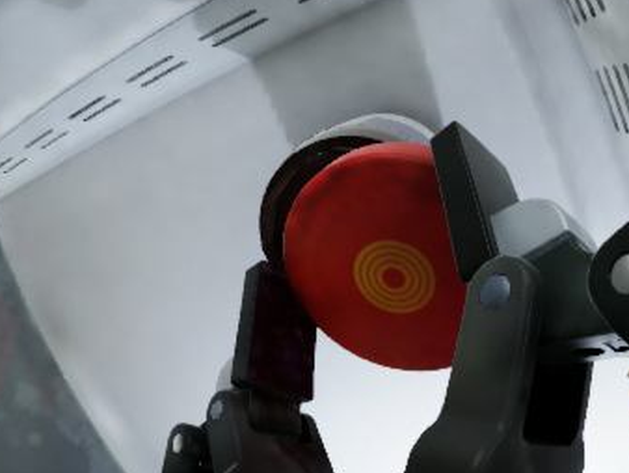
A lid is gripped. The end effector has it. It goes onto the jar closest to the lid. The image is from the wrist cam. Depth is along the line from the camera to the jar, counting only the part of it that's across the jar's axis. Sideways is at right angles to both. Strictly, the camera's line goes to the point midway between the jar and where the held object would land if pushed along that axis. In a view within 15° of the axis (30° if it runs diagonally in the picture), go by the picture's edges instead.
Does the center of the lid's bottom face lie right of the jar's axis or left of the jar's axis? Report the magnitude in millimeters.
right, 17.2 mm
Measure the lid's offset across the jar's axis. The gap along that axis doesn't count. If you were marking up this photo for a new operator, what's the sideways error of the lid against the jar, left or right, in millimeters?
Right, 17.2 mm
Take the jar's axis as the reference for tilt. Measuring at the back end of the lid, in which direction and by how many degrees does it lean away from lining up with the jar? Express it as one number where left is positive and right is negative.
+6°
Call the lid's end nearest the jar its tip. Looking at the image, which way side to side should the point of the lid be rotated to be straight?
Left
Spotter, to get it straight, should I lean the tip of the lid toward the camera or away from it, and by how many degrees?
Away from the camera, 12°
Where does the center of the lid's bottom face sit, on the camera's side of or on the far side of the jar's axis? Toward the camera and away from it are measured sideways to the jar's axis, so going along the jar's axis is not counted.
camera's side
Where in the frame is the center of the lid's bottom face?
(406, 257)
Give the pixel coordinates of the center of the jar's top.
(346, 241)
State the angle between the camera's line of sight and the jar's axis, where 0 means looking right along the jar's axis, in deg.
22 degrees
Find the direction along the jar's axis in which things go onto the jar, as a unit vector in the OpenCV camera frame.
[0.18, -0.07, 0.98]
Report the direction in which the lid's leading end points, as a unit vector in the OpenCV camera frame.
[0.36, -0.21, 0.91]
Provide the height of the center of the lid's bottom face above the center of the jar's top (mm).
15.9 mm
